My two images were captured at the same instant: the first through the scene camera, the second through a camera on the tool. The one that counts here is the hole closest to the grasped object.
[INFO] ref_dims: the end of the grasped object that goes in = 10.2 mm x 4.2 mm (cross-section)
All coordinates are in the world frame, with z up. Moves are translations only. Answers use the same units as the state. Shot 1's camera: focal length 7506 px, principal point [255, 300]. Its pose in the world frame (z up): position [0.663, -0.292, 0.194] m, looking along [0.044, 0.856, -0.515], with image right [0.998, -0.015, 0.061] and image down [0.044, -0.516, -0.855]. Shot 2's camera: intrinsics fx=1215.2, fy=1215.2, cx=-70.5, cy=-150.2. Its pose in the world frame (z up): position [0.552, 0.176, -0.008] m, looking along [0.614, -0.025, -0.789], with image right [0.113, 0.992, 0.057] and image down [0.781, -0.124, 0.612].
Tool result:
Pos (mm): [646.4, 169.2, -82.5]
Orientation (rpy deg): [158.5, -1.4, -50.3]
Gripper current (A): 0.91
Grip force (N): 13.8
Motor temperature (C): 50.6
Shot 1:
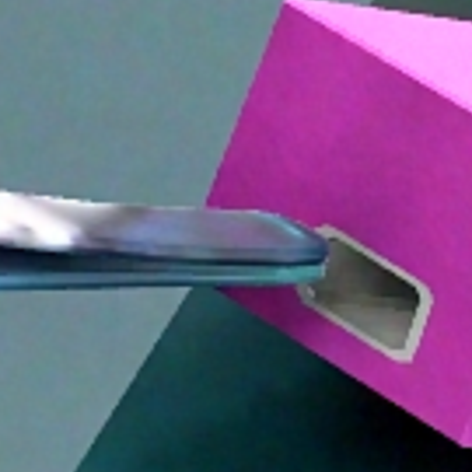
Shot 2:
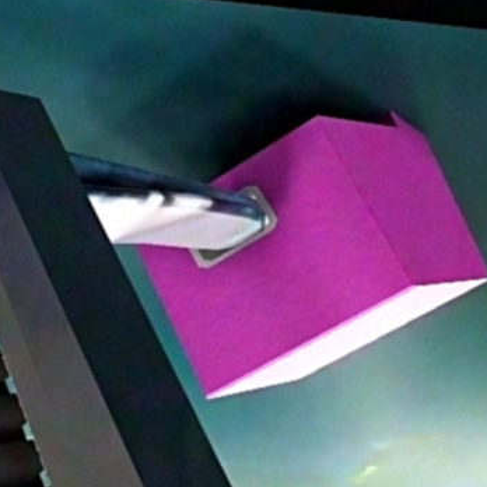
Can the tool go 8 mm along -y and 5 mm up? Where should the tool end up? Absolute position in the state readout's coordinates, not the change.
[646.4, 161.2, -77.5]
